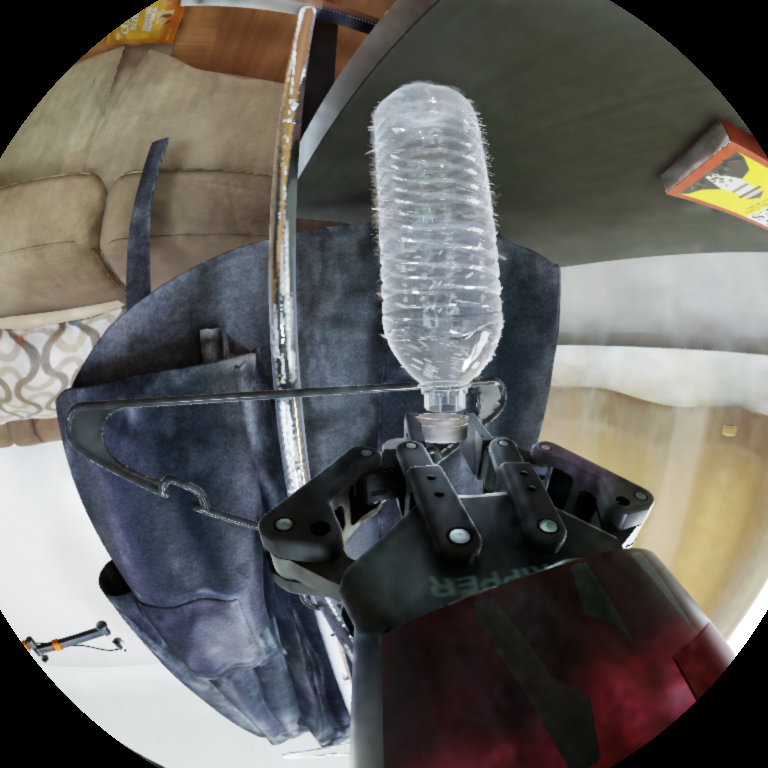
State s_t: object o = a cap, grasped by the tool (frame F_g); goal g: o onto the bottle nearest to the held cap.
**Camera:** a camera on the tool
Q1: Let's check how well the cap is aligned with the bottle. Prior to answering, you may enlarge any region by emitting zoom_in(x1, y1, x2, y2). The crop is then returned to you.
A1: zoom_in(400, 360, 500, 460)
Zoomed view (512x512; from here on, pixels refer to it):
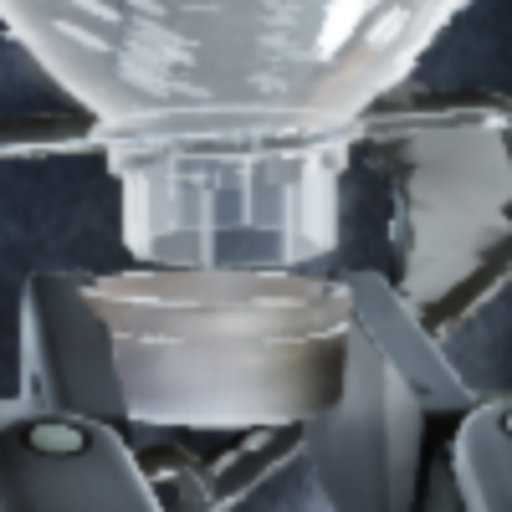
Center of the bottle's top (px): (228, 245)
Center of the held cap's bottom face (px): (214, 287)
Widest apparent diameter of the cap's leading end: 273 px
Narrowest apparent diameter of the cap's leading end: 37 px
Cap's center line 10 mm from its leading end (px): (212, 382)
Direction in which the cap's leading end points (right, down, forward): [0.00, -1.00, -0.03]
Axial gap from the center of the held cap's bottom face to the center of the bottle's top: 3 mm
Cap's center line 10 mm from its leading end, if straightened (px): (214, 379)
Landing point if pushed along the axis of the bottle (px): (214, 262)
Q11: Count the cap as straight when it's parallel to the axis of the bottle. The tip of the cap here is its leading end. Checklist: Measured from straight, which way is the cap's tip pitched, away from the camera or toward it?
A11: The tip is pitched 6.1° away from the camera.
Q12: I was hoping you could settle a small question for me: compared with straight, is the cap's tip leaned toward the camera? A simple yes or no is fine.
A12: No
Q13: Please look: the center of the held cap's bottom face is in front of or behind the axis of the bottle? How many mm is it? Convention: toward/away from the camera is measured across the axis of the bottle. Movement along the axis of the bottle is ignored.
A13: Can't tell exactly from this view: somewhere between 12 mm in front and 0 mm. A closer look or another angle would help.
